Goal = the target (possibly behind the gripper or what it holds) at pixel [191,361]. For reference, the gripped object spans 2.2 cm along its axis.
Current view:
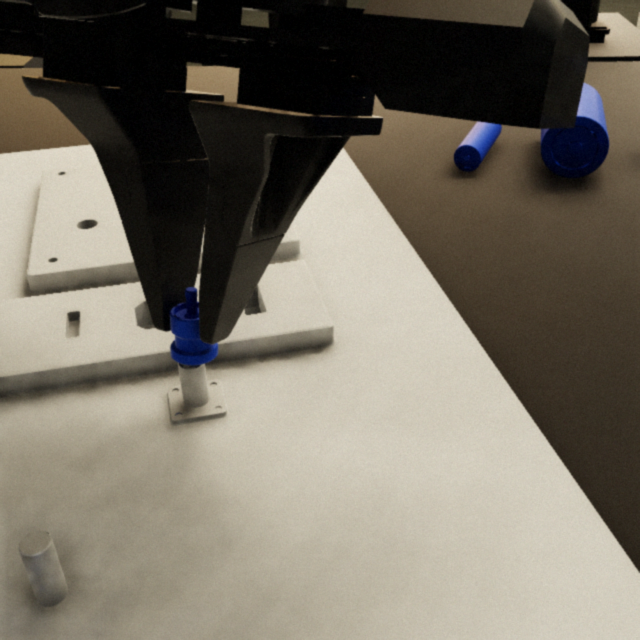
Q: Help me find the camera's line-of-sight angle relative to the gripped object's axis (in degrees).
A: 60

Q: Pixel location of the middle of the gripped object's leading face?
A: [194, 353]

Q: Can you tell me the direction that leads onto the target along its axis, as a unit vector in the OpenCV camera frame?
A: [0.02, 0.83, 0.56]

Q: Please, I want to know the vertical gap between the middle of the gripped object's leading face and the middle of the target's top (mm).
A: 3.4

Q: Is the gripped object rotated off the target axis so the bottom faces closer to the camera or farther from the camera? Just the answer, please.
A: closer

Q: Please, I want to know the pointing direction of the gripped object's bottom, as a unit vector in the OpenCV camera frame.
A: [-0.03, 0.89, 0.46]

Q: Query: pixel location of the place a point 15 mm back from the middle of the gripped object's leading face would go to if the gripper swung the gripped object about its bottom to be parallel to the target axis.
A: [188, 313]

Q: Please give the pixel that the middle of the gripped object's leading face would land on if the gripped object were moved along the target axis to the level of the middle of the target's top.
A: [195, 362]

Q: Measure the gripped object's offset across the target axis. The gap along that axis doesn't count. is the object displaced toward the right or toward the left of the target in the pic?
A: toward the right

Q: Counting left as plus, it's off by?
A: -1.4 mm
